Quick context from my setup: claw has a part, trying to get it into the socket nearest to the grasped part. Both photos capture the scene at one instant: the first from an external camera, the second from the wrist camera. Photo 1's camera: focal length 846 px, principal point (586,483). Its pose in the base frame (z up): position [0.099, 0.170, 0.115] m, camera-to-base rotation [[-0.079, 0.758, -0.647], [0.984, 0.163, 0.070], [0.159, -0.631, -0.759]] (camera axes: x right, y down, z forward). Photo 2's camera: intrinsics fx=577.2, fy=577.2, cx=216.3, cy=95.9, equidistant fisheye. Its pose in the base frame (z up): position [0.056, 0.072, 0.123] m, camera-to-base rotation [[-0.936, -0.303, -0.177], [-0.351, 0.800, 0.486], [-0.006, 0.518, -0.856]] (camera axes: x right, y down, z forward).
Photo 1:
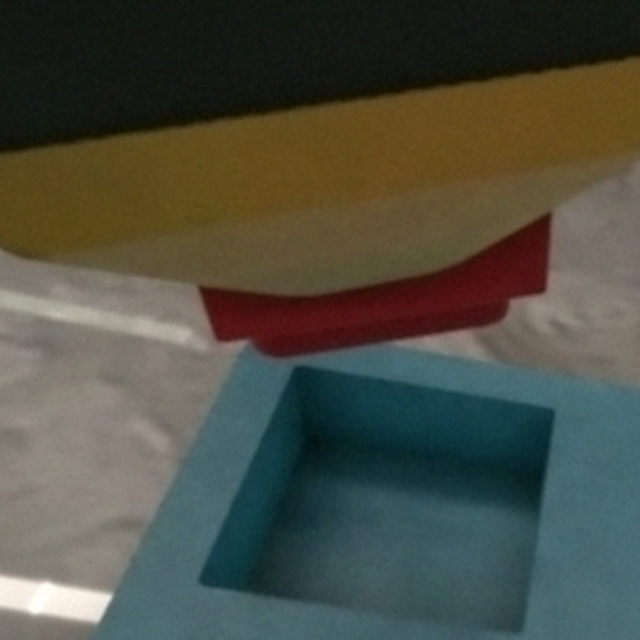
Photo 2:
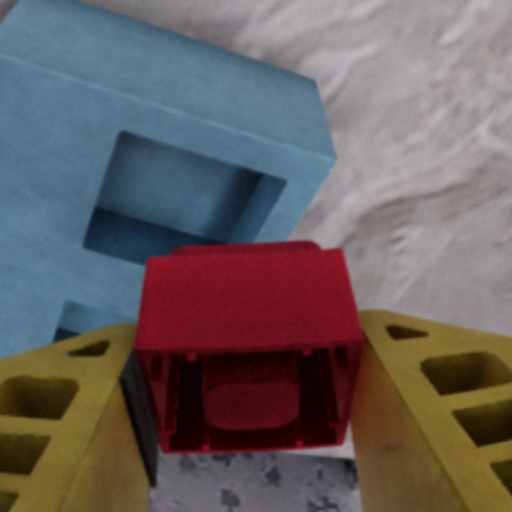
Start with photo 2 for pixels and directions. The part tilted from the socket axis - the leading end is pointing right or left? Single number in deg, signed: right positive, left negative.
0
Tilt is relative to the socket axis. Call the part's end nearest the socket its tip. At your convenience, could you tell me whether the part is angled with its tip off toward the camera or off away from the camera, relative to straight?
Away
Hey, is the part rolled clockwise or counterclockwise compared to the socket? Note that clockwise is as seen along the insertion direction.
counterclockwise
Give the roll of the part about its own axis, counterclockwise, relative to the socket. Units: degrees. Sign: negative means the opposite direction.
24
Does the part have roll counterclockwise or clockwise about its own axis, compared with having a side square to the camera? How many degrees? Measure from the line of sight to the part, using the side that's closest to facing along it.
0 degrees
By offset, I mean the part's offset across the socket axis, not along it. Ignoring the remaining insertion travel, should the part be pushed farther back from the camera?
Yes.
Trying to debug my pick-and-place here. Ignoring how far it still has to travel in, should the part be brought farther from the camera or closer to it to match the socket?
Farther
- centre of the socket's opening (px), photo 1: (397,485)
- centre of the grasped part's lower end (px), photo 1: (367,264)
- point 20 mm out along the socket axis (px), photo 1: (395,364)
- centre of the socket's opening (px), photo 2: (178,217)
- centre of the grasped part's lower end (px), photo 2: (246,295)
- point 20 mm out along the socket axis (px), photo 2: (172,289)
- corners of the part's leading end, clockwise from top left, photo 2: (166,245), (322,237), (315,335), (181,342)
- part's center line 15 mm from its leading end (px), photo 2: (249,360)
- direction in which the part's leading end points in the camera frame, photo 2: [0.01, -0.46, 0.89]
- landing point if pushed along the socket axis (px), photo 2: (243,213)
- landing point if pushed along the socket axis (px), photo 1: (373,405)
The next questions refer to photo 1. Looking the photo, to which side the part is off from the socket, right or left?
Left
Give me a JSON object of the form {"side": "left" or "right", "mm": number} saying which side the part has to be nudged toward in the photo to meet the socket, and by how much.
{"side": "right", "mm": 2.6}
